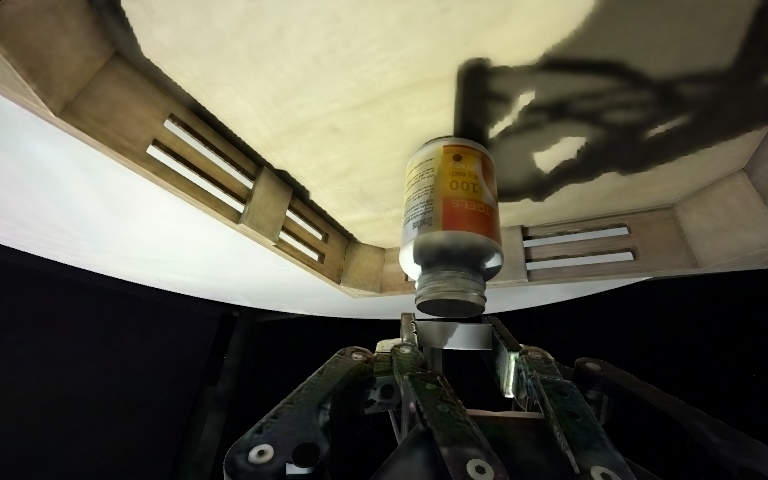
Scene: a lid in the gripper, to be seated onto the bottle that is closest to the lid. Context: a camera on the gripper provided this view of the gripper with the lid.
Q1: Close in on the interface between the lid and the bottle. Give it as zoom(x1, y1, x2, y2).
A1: zoom(380, 260, 500, 380)
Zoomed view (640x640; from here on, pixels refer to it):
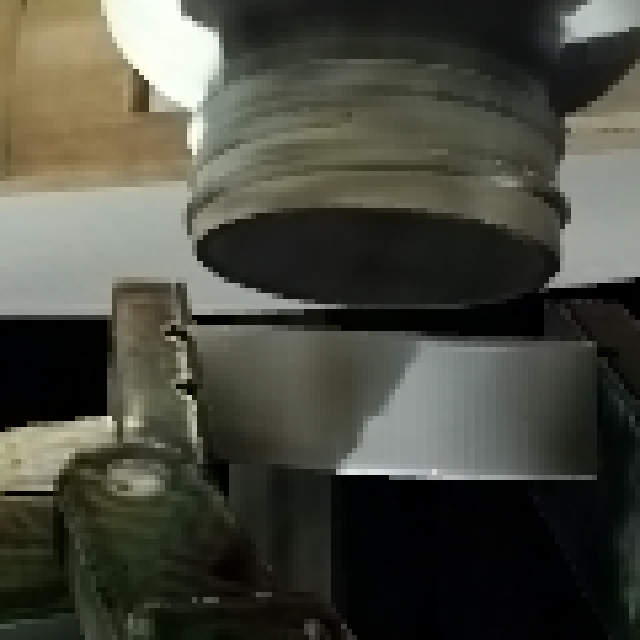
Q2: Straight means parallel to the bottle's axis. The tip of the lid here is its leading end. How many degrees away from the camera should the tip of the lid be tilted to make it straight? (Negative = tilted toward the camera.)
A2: 13°
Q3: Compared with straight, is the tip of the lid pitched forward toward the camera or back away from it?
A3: The tip is pitched forward toward the camera.
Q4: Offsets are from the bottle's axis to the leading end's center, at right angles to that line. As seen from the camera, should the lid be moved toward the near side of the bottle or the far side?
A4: near
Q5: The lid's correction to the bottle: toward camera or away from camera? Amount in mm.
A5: Toward camera, 3.2 mm.
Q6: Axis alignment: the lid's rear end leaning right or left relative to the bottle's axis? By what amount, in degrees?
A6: 0°
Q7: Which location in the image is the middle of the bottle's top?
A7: (373, 262)
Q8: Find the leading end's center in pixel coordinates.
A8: (376, 334)
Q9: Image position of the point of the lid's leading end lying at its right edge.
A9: (595, 343)
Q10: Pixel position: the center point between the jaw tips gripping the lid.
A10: (355, 383)
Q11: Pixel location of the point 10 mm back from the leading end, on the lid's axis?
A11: (378, 444)
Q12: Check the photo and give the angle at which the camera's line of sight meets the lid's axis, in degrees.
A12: 89°
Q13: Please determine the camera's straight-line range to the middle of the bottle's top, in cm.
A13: 16.2 cm
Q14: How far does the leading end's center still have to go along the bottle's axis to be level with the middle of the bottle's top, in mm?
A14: 6.0 mm
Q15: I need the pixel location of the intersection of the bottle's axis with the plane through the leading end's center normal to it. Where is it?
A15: (373, 325)
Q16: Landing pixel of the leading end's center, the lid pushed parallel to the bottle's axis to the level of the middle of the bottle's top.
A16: (376, 272)
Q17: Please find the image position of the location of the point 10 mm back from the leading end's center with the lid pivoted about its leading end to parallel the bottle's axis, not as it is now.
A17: (377, 442)
